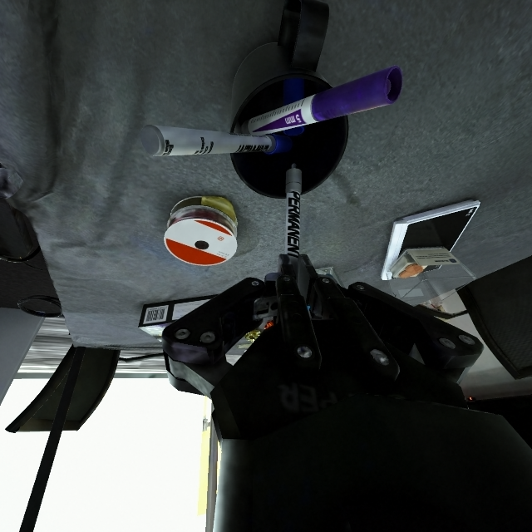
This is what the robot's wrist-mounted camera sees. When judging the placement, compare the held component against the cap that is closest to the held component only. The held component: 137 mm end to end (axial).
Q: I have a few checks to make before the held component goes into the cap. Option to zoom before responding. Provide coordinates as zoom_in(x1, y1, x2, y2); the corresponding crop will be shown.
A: zoom_in(220, 110, 340, 230)
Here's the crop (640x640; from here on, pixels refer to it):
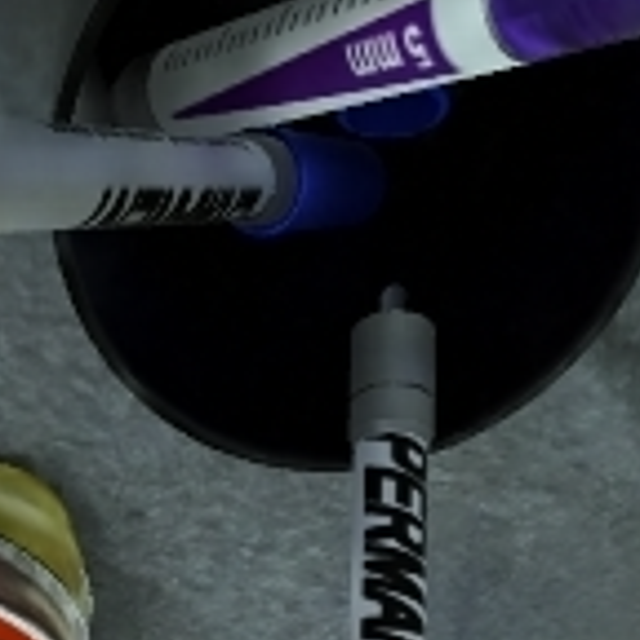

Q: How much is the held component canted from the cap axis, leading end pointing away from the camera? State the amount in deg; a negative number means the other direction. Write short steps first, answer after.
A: If it were straight, the held component would be seen about 71° from end-on
It's seen about 59° from end-on
Its tail end leans 71 - 59 = 12° towards the camera, so its leading end points away from the camera
Final answer: 12

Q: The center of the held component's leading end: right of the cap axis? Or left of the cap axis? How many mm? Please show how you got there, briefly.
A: Leading end at (394, 286), cap at (392, 111)
Gap along the axis ≈ 23.5 mm
Pushed straight in, it lands at (394, 128)
Its miss has a component of 2.6 px right
Scale that way ≈ 6.67 px/mm
Offset = 2.6 / 6.67 = 0.4 mm
Final answer: 0.4 mm right

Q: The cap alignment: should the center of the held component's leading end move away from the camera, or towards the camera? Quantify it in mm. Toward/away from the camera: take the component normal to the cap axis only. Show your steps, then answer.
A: Leading end at (394, 286), cap at (392, 111)
Gap along the axis ≈ 23.5 mm
Pushed straight in, it lands at (394, 128)
Its miss has a component of 16.9 px away from the camera
Scale that way ≈ 3.33 px/mm
Offset = 16.9 / 3.33 = 5.1 mm
Final answer: 5.1 mm towards
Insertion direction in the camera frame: [-0.01, -1.00, -0.09]
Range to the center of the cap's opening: 20.7 cm
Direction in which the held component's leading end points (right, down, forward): [0.03, -0.99, 0.11]
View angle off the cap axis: 64 deg
